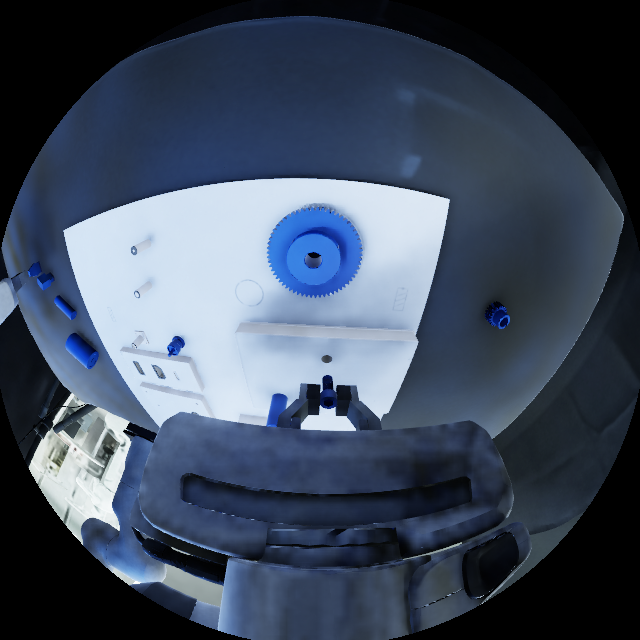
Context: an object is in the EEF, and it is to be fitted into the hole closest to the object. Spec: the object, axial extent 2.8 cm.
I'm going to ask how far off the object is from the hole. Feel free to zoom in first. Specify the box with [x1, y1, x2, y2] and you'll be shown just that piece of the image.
[270, 330, 370, 430]
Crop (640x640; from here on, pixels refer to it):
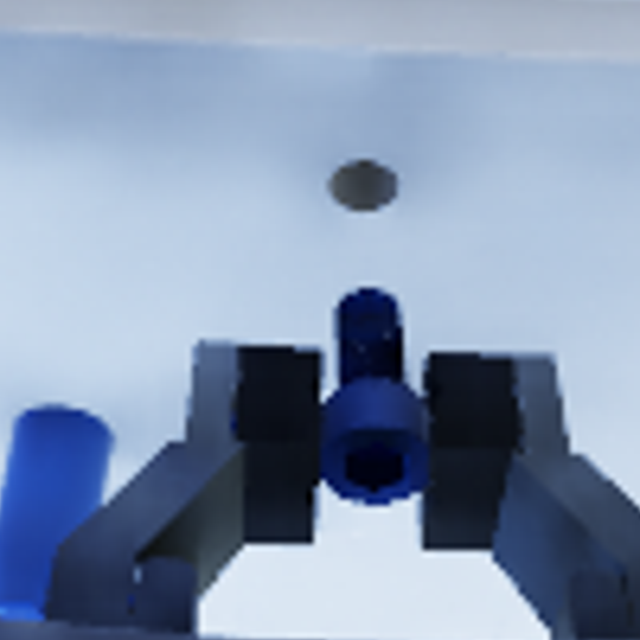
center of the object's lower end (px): (367, 310)
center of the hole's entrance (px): (363, 187)
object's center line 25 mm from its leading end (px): (370, 448)
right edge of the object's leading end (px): (401, 309)
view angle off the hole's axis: 43 deg
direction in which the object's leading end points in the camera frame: [0.01, -0.40, 0.92]
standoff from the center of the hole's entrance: 15 mm
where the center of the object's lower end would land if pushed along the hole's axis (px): (367, 226)
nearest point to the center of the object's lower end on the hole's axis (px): (364, 271)

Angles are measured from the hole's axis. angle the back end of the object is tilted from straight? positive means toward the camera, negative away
+10°

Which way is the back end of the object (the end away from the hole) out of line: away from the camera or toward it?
Toward it

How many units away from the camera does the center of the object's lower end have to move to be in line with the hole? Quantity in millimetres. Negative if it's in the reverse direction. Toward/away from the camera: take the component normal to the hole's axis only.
-7

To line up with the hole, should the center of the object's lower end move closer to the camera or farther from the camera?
closer
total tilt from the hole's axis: 10 deg
